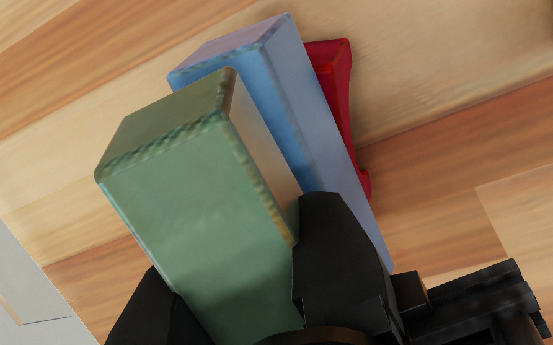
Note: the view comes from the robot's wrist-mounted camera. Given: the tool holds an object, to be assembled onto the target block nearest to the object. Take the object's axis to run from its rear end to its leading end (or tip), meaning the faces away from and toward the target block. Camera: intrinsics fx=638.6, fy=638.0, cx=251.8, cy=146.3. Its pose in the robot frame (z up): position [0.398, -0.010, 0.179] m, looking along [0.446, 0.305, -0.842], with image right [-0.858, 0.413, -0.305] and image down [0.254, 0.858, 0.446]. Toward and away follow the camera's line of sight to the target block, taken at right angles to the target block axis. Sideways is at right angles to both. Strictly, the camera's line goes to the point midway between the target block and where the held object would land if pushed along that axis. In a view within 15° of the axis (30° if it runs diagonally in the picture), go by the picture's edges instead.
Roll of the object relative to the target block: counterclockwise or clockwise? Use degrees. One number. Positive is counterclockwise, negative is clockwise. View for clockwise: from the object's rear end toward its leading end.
+2.2

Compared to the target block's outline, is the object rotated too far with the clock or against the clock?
against

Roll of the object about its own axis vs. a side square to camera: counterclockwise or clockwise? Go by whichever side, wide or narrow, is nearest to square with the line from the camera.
counterclockwise

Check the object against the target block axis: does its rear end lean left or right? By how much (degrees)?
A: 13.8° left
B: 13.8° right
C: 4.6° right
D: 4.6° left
B

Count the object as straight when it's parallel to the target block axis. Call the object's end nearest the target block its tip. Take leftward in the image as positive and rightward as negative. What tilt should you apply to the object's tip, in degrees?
-13.8°

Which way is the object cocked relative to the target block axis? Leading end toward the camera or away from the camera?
away

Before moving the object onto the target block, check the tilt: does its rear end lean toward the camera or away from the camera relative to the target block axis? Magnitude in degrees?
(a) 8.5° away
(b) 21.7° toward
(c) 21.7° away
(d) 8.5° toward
d

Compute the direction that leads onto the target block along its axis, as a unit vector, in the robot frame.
[0.00, 0.00, -1.00]

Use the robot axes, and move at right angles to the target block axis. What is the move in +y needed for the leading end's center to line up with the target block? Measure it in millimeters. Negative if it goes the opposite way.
+0.1

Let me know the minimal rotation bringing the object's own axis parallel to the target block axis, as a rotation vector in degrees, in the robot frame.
[5, 16, 0]

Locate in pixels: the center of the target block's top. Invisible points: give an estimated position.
(277, 206)

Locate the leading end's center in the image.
(261, 233)

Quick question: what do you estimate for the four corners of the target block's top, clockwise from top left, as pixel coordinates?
(159, 77), (257, 39), (386, 325), (293, 337)

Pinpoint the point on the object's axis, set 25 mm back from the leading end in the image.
(260, 296)

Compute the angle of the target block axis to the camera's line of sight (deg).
36.1°

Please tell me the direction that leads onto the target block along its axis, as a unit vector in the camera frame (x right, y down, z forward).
[0.30, -0.45, 0.84]

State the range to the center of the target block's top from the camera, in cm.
17.5 cm

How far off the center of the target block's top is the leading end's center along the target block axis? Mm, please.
13.5 mm

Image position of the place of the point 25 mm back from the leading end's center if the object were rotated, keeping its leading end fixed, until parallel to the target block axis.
(229, 297)

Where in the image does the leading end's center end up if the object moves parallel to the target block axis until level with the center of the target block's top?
(276, 206)

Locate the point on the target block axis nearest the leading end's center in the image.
(263, 233)
